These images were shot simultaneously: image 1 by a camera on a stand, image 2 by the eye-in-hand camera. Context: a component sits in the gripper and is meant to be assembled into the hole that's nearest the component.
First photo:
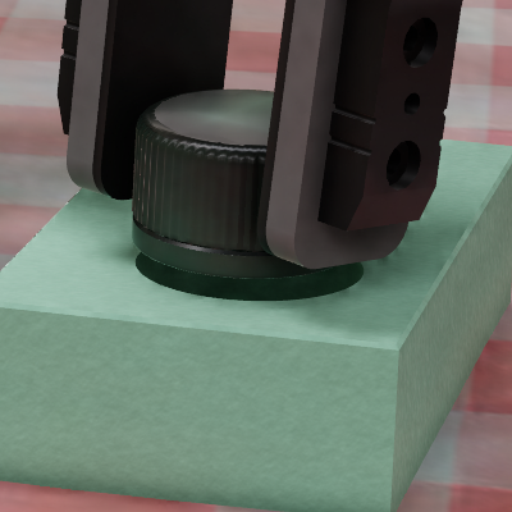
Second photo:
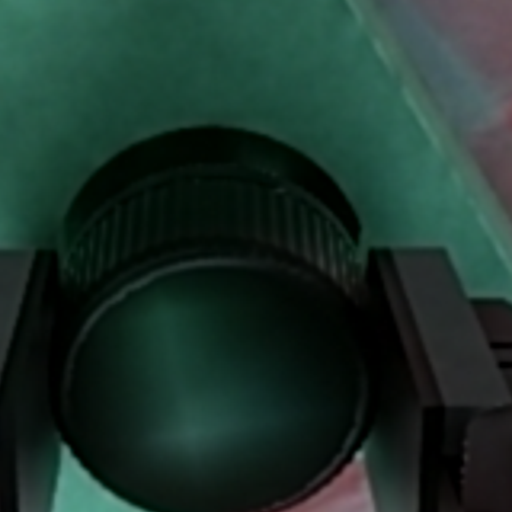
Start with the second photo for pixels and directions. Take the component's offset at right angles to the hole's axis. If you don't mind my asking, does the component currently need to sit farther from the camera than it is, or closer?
closer
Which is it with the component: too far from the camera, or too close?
Too far from the camera, 2 mm.
